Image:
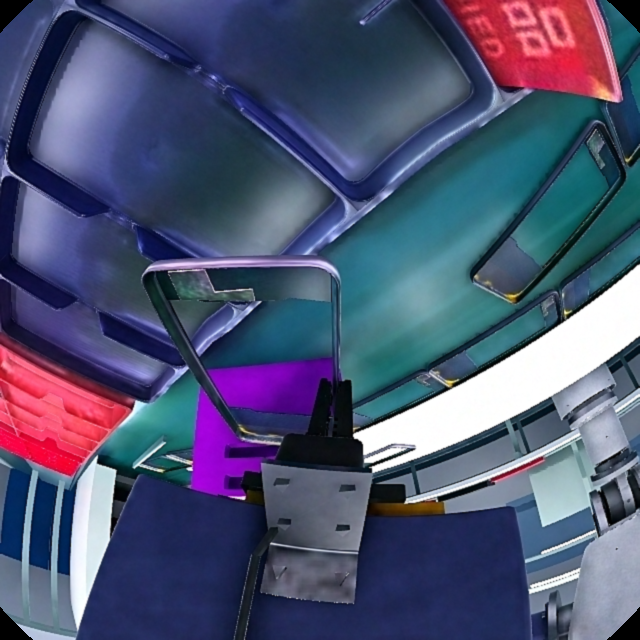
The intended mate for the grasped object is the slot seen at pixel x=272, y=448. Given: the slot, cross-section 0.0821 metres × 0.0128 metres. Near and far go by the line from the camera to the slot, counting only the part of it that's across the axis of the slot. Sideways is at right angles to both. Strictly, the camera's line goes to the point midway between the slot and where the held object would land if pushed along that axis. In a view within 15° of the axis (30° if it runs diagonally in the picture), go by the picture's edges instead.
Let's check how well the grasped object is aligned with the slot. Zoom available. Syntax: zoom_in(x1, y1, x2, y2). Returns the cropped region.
zoom_in(180, 220, 470, 510)
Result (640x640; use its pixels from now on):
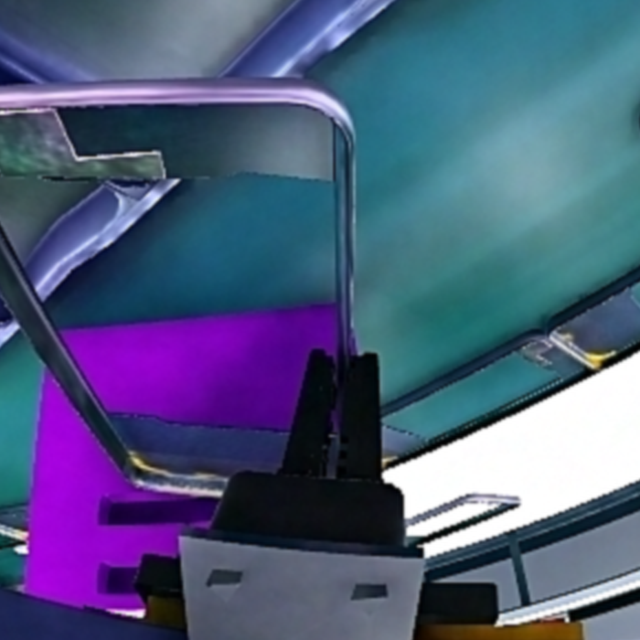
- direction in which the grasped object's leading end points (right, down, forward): [0.04, 0.69, 0.72]
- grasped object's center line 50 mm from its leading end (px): (214, 430)
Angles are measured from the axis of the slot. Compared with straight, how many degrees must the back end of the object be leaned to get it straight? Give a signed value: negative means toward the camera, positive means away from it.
-2°
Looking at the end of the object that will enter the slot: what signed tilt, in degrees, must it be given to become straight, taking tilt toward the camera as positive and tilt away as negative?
-2°
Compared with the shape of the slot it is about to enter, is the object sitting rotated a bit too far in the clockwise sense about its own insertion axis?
Yes
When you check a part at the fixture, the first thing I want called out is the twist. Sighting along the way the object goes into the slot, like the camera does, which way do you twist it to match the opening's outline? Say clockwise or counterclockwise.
counterclockwise
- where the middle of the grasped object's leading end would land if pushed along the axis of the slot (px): (241, 497)
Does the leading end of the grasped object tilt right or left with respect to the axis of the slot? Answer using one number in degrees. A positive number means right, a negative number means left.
-2
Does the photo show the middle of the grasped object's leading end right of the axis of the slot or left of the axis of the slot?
right
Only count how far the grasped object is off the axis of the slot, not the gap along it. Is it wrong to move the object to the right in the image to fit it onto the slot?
Yes
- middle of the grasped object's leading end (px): (237, 490)
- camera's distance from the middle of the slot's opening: 24.7 cm
